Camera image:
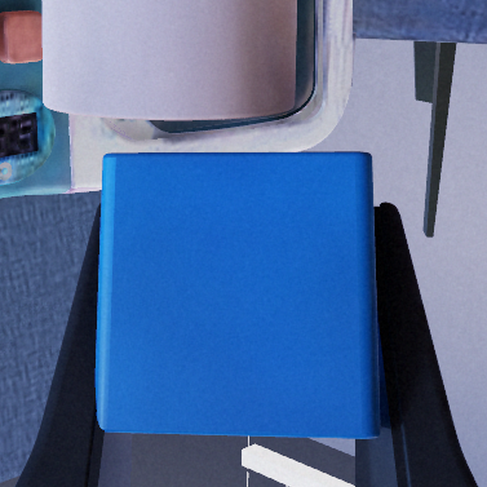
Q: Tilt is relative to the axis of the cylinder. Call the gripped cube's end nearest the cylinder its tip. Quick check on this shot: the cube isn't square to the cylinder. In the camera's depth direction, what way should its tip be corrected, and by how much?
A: Toward the camera, 15.3°
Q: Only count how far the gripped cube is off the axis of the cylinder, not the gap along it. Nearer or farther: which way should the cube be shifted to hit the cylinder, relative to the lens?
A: Nearer
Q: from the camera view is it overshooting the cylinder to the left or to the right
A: to the right
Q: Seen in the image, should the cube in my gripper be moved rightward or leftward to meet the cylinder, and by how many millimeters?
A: Leftward, 9 mm
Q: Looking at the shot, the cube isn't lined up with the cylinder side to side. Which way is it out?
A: Right
